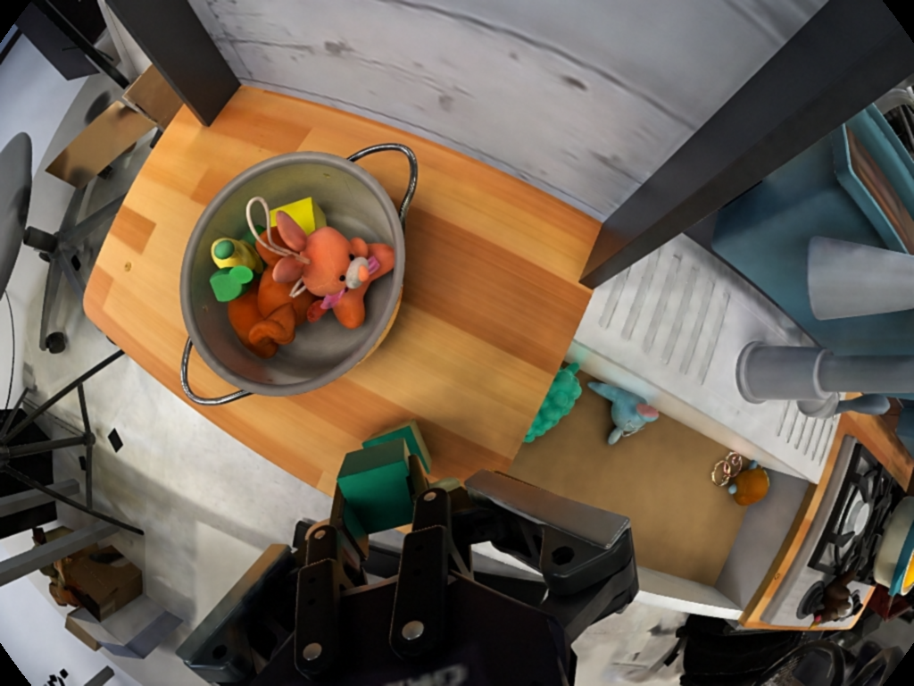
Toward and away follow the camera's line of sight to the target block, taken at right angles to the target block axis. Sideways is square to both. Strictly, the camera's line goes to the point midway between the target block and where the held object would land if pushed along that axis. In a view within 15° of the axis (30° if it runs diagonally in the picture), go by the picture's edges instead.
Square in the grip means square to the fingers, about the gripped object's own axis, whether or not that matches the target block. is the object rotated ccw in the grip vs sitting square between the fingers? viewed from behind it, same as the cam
no

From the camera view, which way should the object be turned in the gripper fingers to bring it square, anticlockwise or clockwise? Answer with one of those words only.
anticlockwise

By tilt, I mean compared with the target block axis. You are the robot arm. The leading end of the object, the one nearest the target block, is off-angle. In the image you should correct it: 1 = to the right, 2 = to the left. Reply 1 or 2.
1

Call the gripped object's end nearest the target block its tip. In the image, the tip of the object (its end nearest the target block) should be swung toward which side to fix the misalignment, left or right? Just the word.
right

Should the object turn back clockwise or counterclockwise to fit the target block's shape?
counterclockwise

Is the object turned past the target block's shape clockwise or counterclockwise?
clockwise

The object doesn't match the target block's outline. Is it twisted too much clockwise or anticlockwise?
clockwise

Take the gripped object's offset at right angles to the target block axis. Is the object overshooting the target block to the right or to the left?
left

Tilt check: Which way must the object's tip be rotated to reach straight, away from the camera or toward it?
The tip must be rotated 4° away from the camera.
